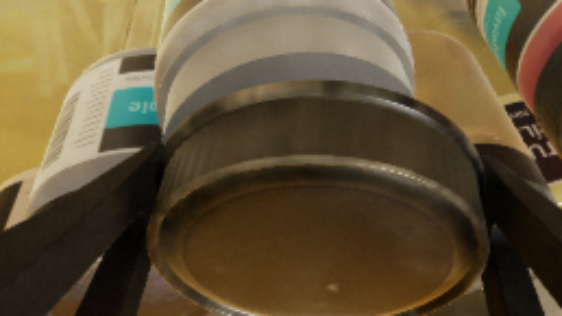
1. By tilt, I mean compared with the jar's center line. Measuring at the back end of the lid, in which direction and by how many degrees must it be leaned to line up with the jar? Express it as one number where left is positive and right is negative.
-10°
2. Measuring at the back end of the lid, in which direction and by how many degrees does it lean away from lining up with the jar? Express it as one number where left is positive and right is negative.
+10°
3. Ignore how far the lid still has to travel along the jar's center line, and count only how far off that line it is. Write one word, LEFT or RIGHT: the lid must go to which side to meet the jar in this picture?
LEFT
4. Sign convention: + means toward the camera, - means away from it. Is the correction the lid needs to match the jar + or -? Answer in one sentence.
The correction is +.
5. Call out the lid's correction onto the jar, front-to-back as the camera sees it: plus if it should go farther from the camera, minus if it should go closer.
-1.8 mm
